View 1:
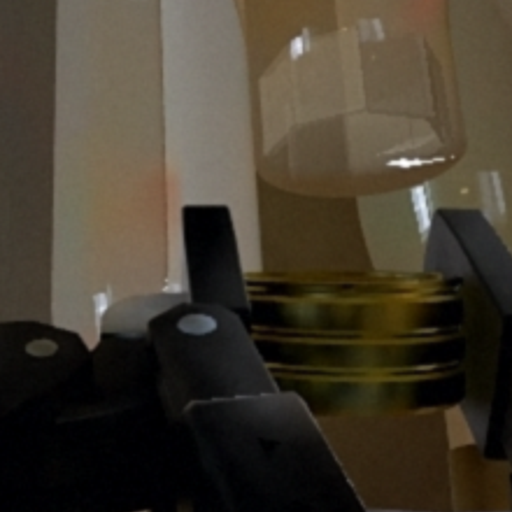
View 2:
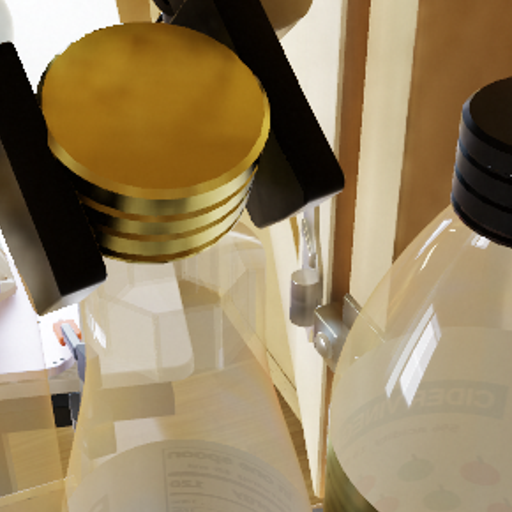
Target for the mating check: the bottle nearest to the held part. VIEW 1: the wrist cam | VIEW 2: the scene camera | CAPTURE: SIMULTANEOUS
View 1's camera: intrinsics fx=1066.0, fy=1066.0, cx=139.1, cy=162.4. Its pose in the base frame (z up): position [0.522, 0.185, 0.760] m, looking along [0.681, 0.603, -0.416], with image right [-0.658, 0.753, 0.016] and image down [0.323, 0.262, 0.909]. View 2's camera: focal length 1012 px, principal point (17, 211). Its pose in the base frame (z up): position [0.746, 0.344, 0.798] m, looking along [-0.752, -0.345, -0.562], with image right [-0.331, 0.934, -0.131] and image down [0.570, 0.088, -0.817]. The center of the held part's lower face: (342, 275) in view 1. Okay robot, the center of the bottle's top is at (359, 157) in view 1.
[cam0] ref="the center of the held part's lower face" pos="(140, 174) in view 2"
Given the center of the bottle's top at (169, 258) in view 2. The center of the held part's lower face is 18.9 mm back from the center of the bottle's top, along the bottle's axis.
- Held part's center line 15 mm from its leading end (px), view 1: (343, 378)
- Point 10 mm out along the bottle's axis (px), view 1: (366, 217)
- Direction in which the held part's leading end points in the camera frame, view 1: [0.00, -1.00, 0.05]
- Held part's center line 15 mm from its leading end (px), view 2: (150, 112)
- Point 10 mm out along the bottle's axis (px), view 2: (166, 211)
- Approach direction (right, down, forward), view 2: [0.13, 0.82, 0.56]
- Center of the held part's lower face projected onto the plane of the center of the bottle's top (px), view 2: (147, 267)
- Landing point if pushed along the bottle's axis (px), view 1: (330, 158)

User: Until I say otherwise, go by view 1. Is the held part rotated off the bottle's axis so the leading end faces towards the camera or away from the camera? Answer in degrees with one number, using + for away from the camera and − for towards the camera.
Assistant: -21

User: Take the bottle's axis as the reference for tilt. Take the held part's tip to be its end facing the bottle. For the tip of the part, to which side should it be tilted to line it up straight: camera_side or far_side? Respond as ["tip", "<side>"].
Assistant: ["tip", "far_side"]

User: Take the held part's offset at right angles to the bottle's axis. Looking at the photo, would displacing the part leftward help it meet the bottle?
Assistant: No

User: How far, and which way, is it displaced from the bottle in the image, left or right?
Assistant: 4.3 mm left

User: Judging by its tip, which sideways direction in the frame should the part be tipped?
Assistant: Left

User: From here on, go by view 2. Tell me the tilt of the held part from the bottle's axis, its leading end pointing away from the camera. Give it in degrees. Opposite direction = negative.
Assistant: 20
